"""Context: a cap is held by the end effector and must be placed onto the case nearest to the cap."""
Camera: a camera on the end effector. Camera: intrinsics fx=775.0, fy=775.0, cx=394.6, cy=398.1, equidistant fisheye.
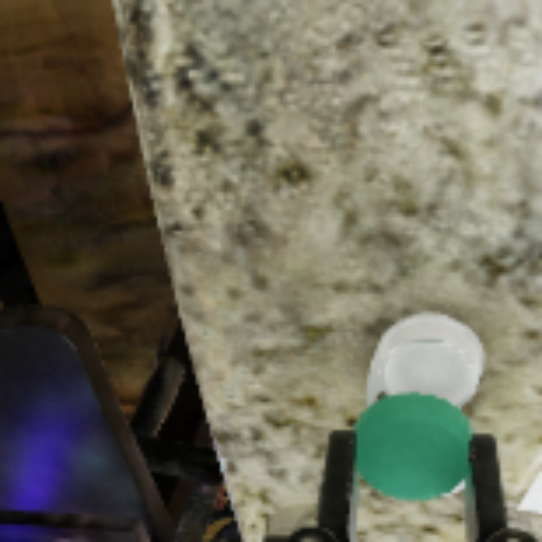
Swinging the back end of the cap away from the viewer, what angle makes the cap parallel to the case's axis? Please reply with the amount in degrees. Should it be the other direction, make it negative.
1.2

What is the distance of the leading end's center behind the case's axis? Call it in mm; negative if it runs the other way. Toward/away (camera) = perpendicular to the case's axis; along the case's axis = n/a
7

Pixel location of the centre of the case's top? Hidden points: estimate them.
(428, 378)

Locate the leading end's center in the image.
(414, 438)

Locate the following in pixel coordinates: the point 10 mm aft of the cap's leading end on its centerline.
(411, 465)

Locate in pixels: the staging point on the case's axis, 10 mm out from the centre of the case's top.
(426, 402)

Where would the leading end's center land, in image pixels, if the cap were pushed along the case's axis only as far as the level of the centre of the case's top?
(419, 396)

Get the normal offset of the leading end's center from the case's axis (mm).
7 mm
